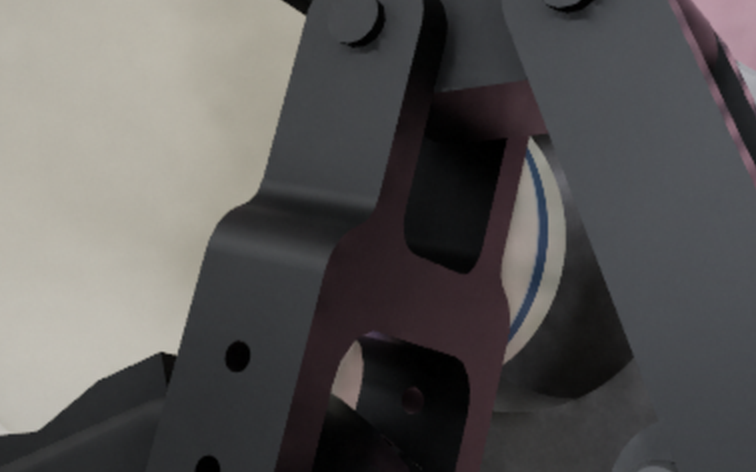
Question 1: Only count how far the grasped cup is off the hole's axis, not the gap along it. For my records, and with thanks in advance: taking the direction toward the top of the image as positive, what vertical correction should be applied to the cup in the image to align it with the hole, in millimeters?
+2.4 mm
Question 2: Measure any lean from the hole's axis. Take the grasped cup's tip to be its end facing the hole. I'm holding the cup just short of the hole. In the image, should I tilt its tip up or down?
Up
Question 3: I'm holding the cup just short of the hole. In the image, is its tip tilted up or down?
Down
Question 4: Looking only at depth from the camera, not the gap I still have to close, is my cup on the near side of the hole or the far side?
It's on the far side.
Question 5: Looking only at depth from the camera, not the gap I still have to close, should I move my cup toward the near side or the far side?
Toward the near side.
